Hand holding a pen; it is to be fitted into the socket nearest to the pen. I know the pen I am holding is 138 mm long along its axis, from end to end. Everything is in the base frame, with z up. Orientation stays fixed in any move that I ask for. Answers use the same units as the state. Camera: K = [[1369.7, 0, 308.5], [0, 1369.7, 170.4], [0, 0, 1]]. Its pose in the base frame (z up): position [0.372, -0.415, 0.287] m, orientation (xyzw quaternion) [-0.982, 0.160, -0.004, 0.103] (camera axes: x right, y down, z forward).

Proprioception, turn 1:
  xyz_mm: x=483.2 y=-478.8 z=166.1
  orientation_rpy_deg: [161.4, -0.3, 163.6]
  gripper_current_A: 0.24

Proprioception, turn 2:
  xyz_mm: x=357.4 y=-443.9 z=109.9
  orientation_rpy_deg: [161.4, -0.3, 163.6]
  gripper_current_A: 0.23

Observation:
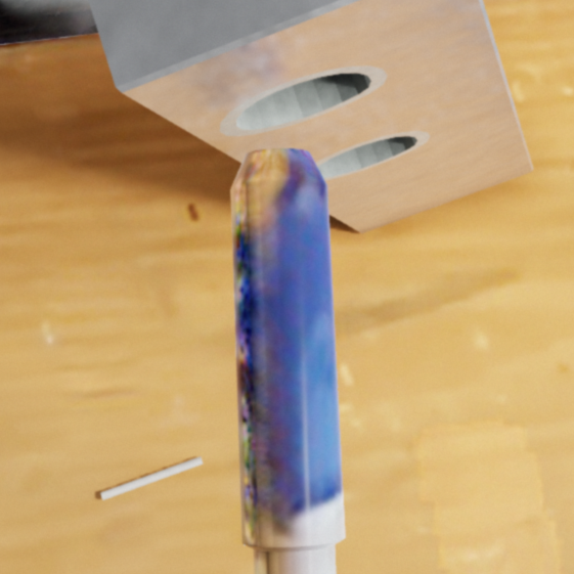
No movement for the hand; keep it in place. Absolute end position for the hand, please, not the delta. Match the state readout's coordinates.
x=357.4 y=-443.9 z=109.9
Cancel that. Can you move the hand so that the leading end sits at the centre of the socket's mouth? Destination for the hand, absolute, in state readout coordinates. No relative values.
x=362.5 y=-438.8 z=110.0
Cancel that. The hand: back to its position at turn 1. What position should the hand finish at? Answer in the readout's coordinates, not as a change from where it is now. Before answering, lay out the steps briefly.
Now at x=357.4 y=-443.9 z=109.9
Move by x=125.8 y=-34.9 z=56.2
x: 357.4 + 125.8 = 483.2
y: -443.9 - 34.9 = -478.8
z: 109.9 + 56.2 = 166.1
=> x=483.2 y=-478.8 z=166.1
